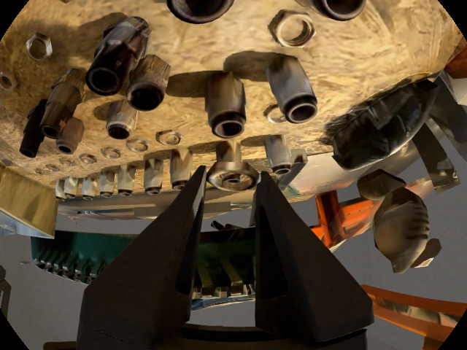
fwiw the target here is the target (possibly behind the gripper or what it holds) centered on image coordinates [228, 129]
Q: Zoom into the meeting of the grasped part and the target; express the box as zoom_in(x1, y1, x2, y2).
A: zoom_in(160, 50, 300, 190)
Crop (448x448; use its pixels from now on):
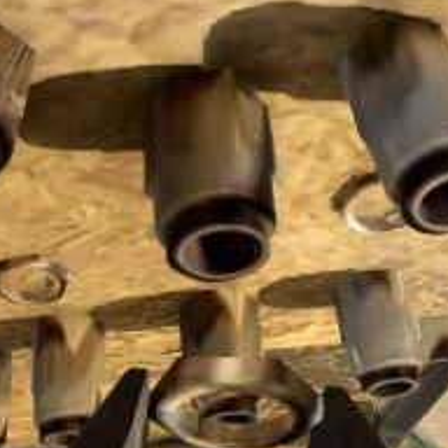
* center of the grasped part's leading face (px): [234, 398]
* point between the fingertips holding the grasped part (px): [233, 403]
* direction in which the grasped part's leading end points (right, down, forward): [0.05, -0.89, 0.46]
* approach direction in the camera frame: [-0.09, -0.93, 0.35]
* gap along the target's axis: 34.2 mm
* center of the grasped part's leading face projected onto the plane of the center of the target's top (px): [217, 227]

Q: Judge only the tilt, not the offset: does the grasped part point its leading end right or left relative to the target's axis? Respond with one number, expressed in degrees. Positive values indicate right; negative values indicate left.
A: +8

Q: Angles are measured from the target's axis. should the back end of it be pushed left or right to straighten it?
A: right

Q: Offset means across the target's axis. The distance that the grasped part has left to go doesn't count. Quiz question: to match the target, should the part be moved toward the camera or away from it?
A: Away from it

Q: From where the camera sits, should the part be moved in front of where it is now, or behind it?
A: behind

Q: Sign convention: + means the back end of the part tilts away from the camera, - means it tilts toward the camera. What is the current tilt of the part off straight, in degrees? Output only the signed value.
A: -7

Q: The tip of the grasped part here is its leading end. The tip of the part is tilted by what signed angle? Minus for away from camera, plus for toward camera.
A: -7°
